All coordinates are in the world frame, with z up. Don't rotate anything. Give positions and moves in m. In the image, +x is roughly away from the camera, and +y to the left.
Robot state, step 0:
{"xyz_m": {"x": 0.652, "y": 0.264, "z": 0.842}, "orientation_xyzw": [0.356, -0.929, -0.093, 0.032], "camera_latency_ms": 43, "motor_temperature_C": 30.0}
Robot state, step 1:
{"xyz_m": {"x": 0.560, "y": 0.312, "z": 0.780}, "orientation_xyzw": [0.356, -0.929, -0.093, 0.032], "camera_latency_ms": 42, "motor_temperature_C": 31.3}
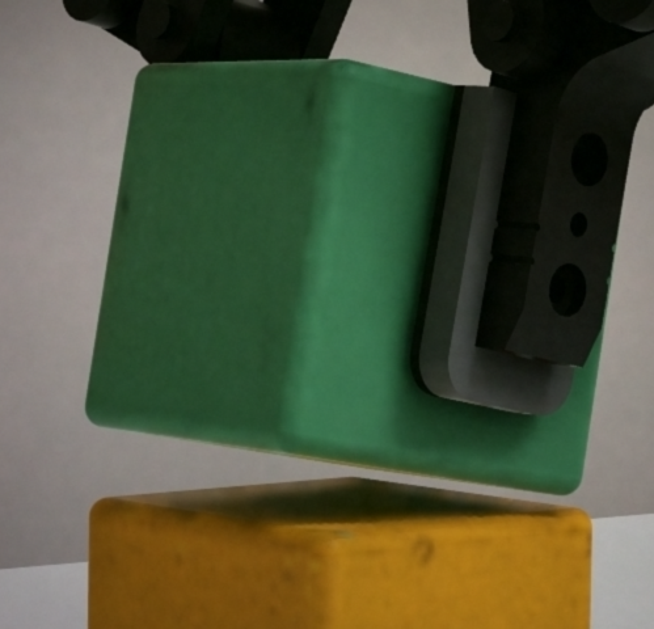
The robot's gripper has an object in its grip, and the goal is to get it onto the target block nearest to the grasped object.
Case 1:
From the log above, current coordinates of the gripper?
{"x": 0.560, "y": 0.312, "z": 0.780}
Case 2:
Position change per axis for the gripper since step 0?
{"x": -0.092, "y": 0.048, "z": -0.062}
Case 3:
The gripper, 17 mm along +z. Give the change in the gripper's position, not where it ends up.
{"x": 0.000, "y": 0.000, "z": 0.017}
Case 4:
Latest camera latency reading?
42 ms
